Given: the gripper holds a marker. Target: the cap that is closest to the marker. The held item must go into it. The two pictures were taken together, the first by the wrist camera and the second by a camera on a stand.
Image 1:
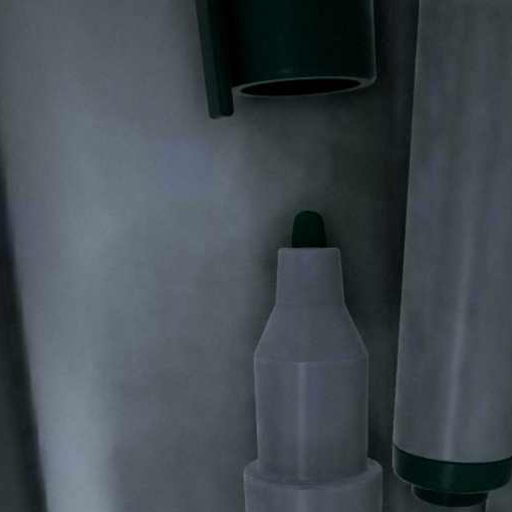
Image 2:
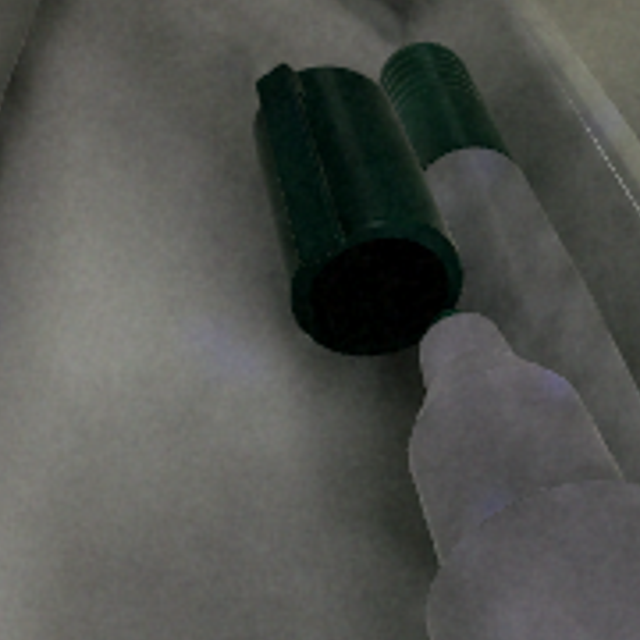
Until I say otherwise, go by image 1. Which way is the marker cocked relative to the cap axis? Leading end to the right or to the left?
Right

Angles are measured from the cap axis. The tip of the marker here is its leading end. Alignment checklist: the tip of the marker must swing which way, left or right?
left

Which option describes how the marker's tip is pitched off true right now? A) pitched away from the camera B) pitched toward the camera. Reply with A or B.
A

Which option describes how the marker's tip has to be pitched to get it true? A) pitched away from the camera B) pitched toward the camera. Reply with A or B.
B

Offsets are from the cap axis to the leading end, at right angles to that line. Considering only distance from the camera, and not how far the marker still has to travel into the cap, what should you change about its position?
Move it farther from the camera

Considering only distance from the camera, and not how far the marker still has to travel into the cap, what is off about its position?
It is too close to the camera
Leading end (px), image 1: [308, 210]
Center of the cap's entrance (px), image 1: [300, 87]
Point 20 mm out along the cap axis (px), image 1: [314, 268]
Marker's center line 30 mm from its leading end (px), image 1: [313, 467]
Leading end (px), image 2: [448, 319]
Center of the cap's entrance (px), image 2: [381, 294]
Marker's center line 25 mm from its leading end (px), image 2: [534, 523]
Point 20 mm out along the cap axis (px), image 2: [428, 438]
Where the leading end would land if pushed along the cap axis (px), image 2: [414, 233]
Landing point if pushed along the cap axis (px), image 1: [298, 78]

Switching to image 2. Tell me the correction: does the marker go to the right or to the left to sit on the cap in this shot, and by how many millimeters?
To the left, 5.0 millimeters

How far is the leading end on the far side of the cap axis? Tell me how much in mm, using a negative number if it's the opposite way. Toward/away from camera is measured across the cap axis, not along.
-5.9
